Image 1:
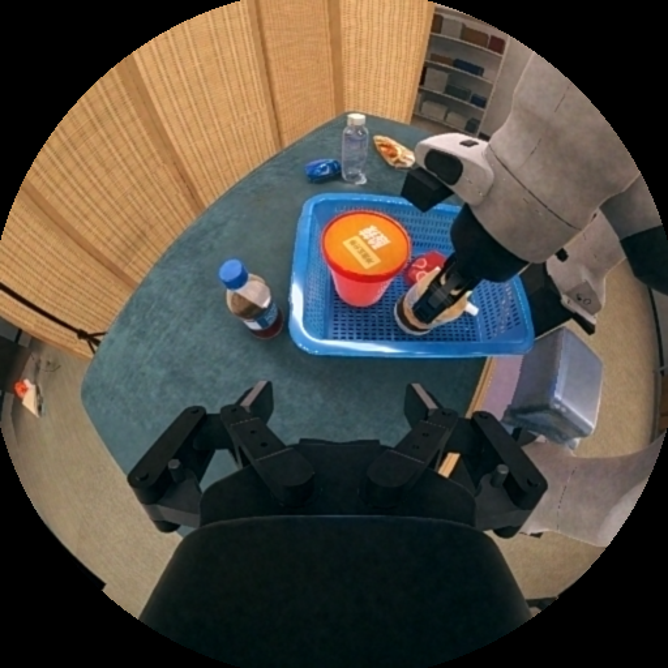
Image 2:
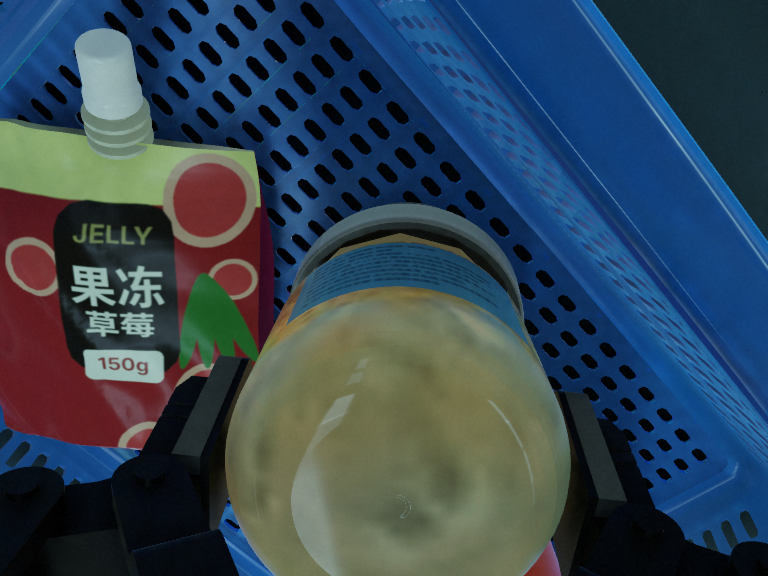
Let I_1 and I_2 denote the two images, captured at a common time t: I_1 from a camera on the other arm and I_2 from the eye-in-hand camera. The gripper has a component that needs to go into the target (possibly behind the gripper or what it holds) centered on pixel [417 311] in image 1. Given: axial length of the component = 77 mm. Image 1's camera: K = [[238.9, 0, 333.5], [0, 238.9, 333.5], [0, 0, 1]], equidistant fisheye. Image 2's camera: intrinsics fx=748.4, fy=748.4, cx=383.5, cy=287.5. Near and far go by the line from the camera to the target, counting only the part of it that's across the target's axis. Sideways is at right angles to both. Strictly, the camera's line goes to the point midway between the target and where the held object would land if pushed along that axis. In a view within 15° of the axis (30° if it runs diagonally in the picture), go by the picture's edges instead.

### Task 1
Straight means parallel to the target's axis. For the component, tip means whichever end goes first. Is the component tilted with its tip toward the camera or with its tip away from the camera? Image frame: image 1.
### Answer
It's tilted 2° with its tip away from the camera.

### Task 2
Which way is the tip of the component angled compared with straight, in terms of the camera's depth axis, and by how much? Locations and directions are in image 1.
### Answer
Away from the camera, 2°

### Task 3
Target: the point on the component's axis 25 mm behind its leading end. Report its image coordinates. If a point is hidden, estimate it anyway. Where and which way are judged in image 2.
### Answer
[399, 383]

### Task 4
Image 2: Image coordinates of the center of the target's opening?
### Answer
[404, 328]

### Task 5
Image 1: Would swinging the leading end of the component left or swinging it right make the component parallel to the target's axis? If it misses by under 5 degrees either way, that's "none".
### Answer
right

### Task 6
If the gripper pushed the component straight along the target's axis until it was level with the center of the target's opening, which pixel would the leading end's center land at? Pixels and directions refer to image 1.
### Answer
[419, 312]

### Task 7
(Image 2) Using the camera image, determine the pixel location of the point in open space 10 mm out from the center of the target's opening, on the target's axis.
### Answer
[403, 347]

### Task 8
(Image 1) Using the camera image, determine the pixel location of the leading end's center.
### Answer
[422, 308]

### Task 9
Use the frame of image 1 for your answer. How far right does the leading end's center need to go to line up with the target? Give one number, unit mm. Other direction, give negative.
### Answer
-3.4

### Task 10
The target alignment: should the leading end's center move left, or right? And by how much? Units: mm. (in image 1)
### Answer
3.4 mm left

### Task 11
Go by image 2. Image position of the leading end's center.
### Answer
[400, 345]

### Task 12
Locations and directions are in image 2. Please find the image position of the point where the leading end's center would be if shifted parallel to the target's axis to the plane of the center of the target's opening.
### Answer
[401, 318]

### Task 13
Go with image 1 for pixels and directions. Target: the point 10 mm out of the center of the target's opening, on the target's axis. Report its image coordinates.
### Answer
[419, 308]

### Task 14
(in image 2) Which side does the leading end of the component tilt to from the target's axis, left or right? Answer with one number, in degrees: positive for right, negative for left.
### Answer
-1
